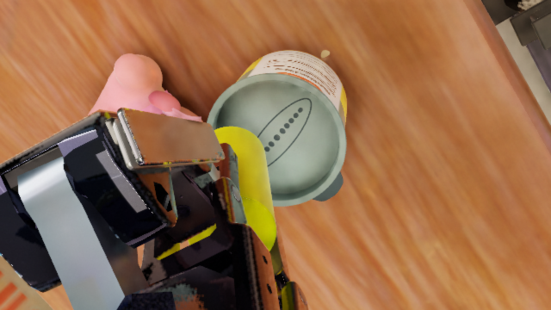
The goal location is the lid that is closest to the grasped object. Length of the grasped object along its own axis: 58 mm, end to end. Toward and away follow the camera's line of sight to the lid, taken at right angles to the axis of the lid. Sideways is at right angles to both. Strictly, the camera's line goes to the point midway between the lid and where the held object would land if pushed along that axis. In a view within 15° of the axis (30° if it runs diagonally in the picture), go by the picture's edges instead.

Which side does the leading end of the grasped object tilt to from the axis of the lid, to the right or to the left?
Left
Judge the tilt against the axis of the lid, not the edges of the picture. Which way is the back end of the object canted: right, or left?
It's canted right.
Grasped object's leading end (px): [231, 157]
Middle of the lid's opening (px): [274, 143]
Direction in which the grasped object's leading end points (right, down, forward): [-0.08, -0.42, 0.90]
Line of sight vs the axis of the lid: 24 degrees
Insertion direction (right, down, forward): [0.16, -0.39, 0.91]
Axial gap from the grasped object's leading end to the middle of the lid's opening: 20.8 mm
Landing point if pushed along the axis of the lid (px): [241, 140]
